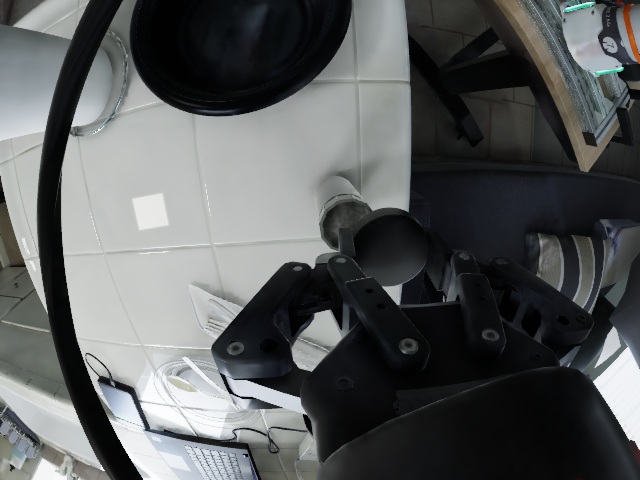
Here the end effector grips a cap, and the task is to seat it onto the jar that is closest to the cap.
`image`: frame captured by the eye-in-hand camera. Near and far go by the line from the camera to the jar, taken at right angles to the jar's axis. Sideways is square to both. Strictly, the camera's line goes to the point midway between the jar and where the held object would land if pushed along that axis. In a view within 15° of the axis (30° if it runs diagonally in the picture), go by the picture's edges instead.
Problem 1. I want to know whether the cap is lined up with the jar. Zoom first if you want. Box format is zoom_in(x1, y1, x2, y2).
zoom_in(260, 150, 460, 350)
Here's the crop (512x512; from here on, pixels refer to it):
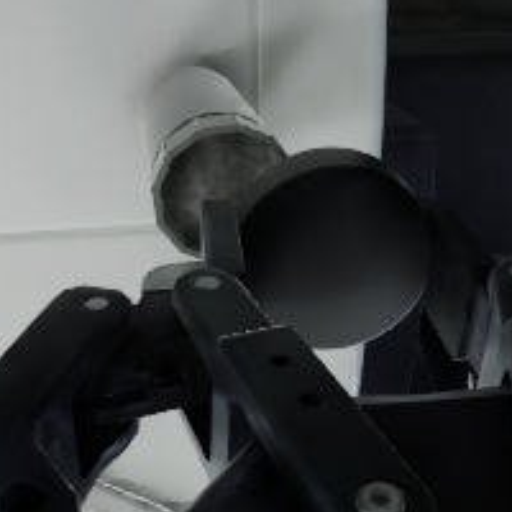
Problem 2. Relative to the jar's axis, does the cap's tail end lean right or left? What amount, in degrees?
6.5 deg left
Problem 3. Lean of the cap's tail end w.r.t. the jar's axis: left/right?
left
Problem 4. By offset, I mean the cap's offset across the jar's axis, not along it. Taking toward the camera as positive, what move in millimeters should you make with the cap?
9.9 mm
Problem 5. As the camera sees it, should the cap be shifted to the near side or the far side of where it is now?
the near side
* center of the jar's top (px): (227, 196)
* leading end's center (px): (325, 239)
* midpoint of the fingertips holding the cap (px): (323, 234)
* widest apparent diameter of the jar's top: 149 px
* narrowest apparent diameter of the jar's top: 138 px
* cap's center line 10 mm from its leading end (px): (333, 259)
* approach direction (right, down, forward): [-0.06, -0.39, 0.92]
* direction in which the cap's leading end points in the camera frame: [0.04, -0.44, 0.90]
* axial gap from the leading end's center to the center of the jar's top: 28.5 mm
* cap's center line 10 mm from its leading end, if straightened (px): (338, 257)
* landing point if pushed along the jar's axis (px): (296, 196)
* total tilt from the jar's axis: 6.5 deg
